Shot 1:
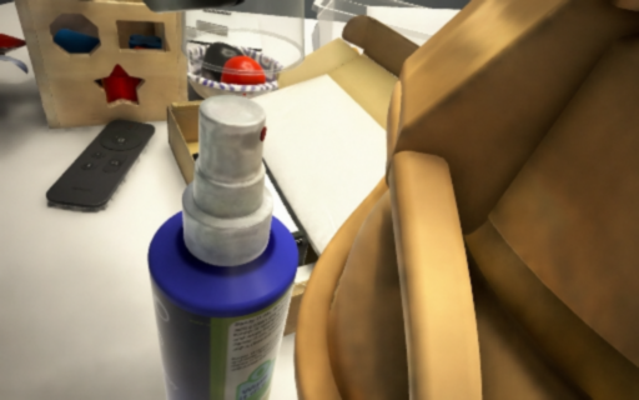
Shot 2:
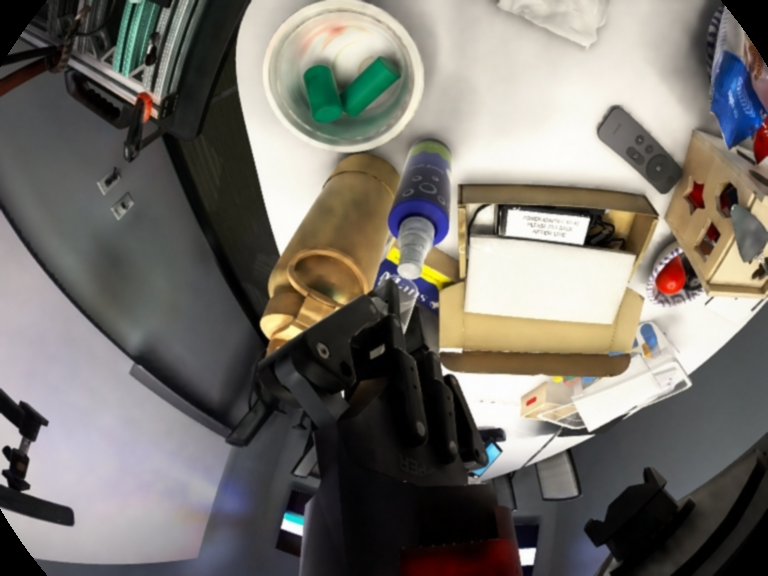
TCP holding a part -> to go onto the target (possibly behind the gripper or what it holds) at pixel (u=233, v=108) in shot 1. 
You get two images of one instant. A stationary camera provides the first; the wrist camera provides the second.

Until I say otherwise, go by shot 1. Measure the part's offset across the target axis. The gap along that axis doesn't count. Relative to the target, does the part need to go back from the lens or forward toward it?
Back from the lens, 5.0 mm.
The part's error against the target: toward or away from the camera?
Toward
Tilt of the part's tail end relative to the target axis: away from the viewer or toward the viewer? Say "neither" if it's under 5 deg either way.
neither
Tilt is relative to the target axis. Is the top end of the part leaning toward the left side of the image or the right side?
Left side
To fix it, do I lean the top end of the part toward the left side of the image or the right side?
Right side
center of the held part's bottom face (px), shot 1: (245, 51)
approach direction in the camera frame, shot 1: [-0.19, 0.77, 0.61]
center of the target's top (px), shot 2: (409, 271)
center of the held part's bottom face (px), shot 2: (397, 289)
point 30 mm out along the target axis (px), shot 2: (402, 305)
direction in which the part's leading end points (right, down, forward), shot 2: [0.21, -0.70, 0.68]
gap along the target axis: 17.1 mm
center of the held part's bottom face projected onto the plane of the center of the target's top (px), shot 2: (401, 271)
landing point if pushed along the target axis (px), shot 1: (240, 118)
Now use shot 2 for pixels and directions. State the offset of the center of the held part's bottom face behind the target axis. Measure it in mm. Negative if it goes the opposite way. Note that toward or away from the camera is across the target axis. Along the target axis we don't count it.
1.5
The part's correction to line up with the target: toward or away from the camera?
Toward
